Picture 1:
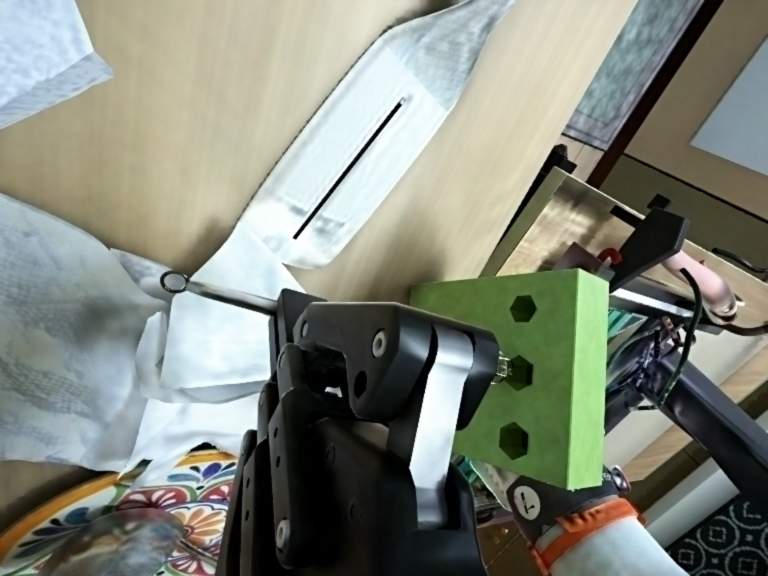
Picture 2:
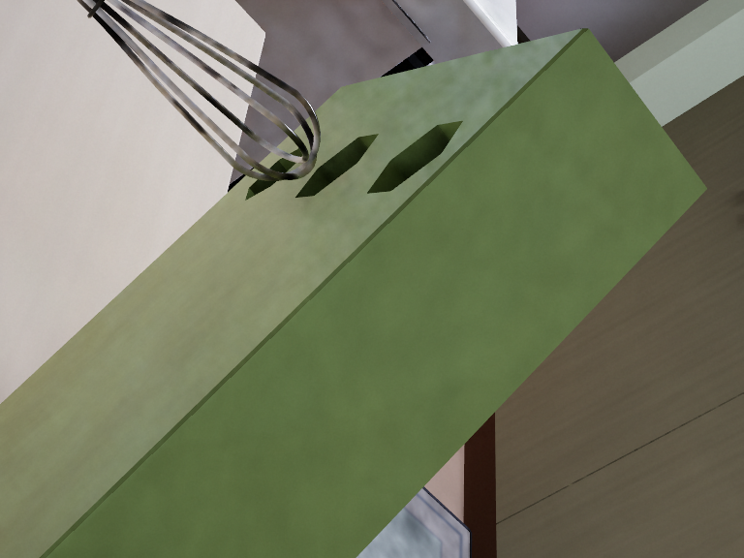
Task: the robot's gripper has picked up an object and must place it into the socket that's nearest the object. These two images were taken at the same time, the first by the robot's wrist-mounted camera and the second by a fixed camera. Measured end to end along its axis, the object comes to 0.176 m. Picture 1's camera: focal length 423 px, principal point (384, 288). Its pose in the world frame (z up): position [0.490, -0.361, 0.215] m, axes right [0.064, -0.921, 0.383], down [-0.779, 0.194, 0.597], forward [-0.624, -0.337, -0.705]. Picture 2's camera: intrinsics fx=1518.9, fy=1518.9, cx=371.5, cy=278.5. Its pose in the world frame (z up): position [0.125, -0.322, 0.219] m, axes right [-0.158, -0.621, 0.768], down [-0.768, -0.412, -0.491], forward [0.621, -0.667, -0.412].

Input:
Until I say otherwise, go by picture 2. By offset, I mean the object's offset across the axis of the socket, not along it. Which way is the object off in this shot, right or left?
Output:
It's off to the left.
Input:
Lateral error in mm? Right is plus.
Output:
-3.5 mm
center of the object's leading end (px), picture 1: (509, 370)
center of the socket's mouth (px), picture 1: (518, 372)
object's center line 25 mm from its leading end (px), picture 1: (474, 361)
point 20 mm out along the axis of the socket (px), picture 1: (495, 369)
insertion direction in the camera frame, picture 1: [0.77, 0.21, 0.60]
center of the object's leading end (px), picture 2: (313, 167)
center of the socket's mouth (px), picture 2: (336, 165)
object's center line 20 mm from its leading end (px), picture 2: (228, 99)
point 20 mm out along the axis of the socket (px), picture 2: (267, 82)
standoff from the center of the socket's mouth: 2.6 mm
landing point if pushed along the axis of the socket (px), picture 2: (322, 178)
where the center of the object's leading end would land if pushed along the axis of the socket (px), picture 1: (512, 371)
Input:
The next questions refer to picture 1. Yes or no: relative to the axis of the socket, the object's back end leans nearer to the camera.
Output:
no
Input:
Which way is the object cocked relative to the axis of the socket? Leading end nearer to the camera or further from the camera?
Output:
nearer
